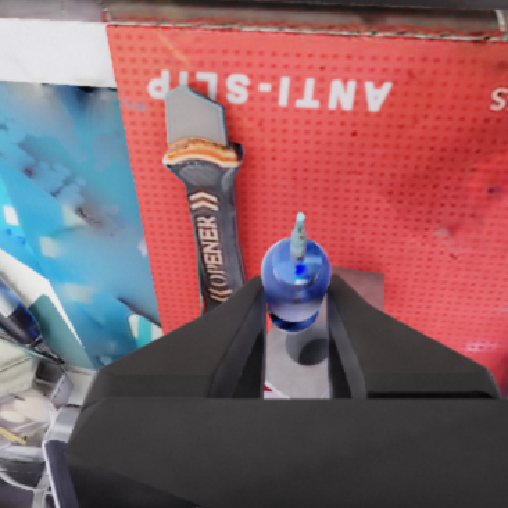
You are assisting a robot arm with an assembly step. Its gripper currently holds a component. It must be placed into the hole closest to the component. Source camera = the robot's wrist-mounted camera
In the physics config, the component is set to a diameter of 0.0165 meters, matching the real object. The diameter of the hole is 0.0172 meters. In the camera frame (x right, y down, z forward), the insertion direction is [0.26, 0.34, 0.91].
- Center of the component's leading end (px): [293, 308]
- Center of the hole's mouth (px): [309, 341]
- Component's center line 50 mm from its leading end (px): [295, 284]
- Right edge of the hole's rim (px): [333, 339]
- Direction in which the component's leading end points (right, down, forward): [0.04, 0.11, 0.99]
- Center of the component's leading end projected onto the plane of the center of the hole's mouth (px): [304, 326]
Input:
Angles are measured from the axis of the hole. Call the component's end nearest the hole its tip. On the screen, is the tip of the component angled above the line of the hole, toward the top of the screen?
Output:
Yes
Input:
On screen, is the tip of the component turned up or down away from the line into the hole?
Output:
up
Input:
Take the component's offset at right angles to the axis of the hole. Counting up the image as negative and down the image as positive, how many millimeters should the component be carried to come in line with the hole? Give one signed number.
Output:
+5.7 mm
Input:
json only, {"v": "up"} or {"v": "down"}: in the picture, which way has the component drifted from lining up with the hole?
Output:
{"v": "up"}
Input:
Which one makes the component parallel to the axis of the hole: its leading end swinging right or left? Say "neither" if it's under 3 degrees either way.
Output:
Right
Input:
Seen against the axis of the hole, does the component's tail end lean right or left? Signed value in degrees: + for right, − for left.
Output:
12.2
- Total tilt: 18.8 degrees
